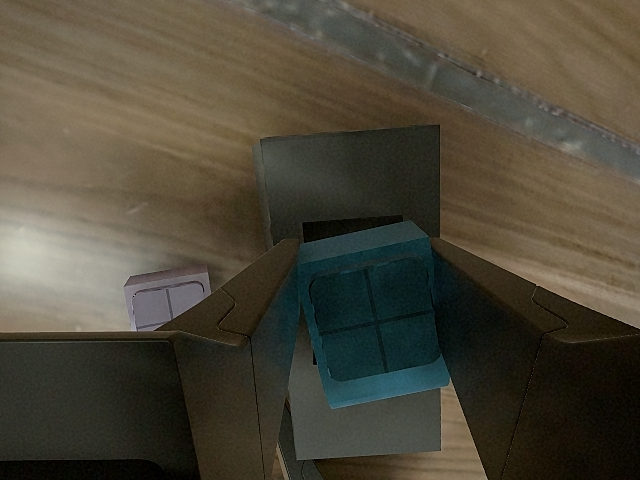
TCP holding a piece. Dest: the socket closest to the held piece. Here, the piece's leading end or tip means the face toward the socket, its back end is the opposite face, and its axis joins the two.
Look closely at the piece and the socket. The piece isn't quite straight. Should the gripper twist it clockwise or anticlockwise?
clockwise
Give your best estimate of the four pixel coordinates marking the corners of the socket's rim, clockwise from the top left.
[299, 222], [410, 214], [414, 358], [312, 365]
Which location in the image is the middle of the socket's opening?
[359, 293]
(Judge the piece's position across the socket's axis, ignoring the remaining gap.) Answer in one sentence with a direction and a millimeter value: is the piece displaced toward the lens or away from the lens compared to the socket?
It is displaced 2.9 mm toward the lens.
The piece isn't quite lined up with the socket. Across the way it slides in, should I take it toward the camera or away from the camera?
away
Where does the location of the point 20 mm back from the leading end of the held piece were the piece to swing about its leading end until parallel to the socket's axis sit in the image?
[379, 348]
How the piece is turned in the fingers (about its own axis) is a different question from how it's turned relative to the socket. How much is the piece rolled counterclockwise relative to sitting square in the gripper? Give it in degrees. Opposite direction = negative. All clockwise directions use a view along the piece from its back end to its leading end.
+12
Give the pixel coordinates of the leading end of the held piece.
[370, 312]
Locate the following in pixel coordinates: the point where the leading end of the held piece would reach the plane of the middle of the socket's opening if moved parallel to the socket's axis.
[362, 284]
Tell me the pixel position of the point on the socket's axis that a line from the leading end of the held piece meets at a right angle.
[365, 322]
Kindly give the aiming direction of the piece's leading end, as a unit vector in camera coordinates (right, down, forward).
[-0.01, -0.24, 0.97]
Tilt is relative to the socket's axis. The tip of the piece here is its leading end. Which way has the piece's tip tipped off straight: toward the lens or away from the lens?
Away from the lens, by 2°.
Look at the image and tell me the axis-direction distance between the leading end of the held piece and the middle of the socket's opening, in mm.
21.5 mm
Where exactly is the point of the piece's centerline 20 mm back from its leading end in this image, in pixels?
[380, 346]
